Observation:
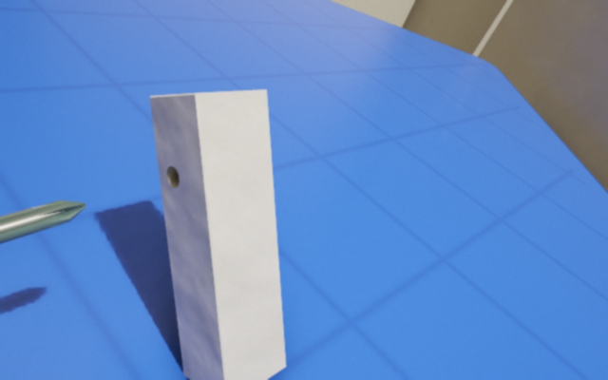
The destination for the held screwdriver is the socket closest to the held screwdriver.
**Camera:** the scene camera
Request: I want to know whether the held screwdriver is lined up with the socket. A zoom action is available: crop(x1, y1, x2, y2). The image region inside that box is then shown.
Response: crop(0, 60, 260, 320)
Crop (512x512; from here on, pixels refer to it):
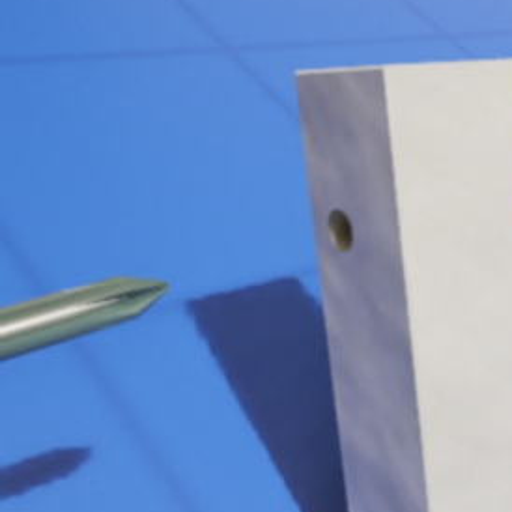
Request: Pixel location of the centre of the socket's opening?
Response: [340, 230]
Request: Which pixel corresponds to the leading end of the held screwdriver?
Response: [166, 285]
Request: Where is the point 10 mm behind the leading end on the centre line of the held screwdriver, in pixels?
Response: [86, 309]
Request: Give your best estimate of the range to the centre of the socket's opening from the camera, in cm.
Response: 14.6 cm
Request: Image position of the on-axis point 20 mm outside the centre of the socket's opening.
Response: [215, 255]
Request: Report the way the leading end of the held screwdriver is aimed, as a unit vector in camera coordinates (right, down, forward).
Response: [0.70, -0.28, 0.65]
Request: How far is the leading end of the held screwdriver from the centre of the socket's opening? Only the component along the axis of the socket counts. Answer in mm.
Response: 28.0 mm
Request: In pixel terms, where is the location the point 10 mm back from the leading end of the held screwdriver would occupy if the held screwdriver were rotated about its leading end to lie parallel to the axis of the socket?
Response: [85, 302]
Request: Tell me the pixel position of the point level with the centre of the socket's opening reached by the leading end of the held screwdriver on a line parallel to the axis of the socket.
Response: [349, 246]
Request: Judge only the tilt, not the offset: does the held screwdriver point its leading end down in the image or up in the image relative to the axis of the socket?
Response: up
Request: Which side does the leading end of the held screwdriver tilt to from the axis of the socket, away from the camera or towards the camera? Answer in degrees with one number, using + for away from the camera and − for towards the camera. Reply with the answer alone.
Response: -4
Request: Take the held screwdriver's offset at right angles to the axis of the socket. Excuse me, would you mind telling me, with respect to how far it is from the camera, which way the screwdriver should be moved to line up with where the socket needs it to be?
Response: Farther from the camera
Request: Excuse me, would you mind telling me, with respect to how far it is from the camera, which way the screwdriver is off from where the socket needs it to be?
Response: Too near the camera
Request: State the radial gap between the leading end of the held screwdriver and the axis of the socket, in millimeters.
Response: 3.2 mm
